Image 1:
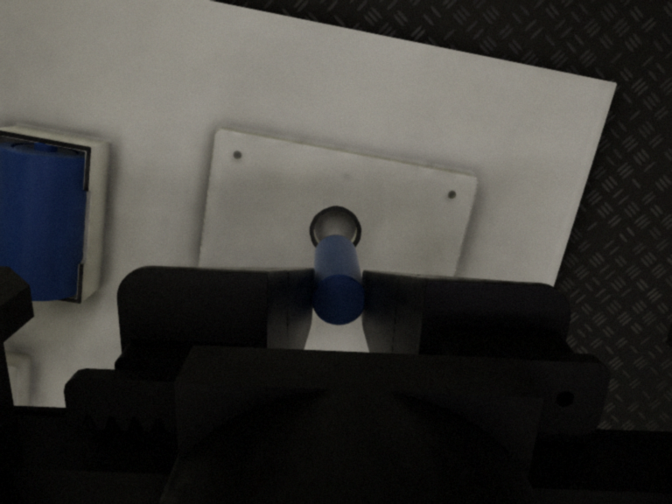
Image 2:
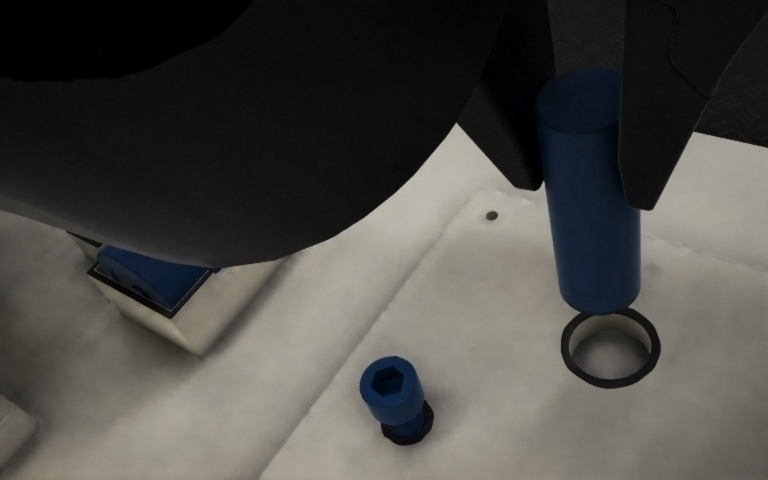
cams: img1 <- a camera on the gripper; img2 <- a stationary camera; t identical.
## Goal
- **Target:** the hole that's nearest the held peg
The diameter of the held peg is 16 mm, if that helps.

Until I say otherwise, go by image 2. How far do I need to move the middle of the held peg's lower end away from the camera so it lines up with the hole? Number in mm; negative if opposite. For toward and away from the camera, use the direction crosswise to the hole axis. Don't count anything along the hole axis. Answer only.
2

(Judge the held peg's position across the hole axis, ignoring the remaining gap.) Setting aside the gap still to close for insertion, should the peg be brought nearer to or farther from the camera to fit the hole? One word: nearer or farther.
farther
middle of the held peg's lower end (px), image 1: (335, 254)
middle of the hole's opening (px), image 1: (335, 231)
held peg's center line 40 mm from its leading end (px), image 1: (338, 290)
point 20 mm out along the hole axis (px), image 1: (335, 244)
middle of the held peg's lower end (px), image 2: (599, 284)
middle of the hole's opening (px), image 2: (609, 344)
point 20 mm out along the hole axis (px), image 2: (604, 292)
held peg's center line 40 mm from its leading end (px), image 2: (588, 138)
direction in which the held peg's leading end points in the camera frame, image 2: [0.25, 0.64, 0.73]
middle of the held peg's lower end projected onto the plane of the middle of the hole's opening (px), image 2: (605, 353)
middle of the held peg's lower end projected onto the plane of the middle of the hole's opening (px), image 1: (334, 237)
